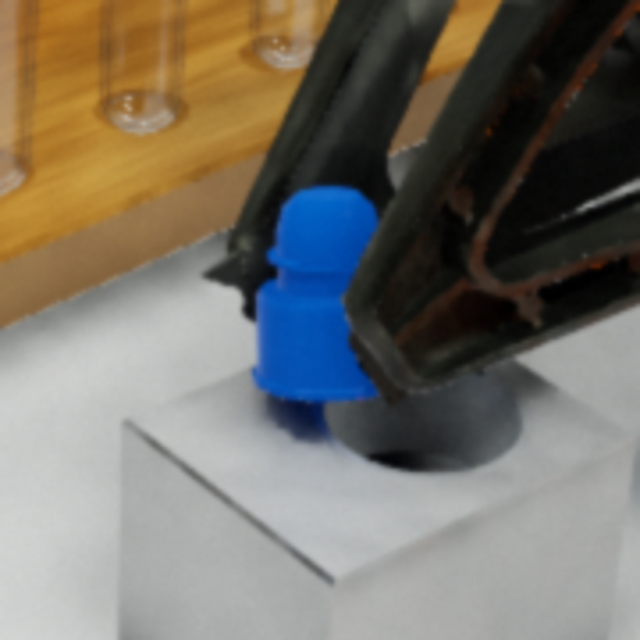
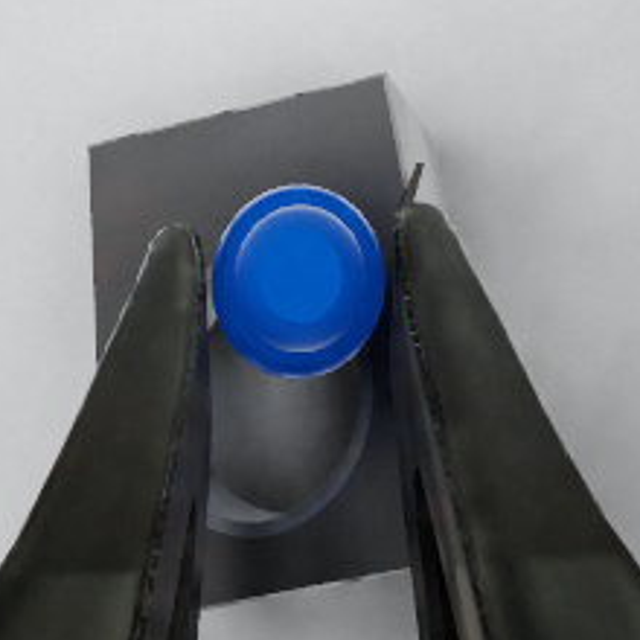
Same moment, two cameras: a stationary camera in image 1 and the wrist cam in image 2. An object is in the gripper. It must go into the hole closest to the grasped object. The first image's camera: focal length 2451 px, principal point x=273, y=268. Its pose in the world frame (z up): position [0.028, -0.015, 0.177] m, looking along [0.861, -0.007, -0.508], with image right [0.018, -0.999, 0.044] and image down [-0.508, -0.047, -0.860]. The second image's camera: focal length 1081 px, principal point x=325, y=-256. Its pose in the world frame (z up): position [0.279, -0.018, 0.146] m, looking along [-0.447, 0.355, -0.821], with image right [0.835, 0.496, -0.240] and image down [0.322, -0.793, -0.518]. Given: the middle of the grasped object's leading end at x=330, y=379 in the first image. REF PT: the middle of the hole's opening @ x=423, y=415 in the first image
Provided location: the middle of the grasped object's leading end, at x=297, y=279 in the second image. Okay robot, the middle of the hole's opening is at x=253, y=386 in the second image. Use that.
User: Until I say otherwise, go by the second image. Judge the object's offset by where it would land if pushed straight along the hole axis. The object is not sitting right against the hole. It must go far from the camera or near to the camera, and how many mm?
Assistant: Far from the camera, by 3.3 mm.
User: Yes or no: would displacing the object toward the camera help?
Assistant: No
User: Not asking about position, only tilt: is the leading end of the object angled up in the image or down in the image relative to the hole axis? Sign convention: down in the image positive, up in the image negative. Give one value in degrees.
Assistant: -1
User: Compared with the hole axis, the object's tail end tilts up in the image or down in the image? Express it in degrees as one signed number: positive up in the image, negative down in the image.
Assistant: -1
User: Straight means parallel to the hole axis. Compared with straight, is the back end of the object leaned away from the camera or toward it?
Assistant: Toward the camera
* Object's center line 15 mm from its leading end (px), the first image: x=328, y=240
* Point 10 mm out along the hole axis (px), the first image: x=430, y=336
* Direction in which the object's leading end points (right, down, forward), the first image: [0.02, 0.97, 0.24]
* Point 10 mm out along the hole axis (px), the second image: x=219, y=382
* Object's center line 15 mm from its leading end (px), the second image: x=299, y=276
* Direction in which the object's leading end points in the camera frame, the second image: [-0.04, 0.46, 0.89]
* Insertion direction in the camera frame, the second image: [0.24, 0.52, 0.82]
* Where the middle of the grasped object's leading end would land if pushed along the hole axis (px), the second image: x=308, y=284
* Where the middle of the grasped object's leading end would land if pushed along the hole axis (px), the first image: x=328, y=410
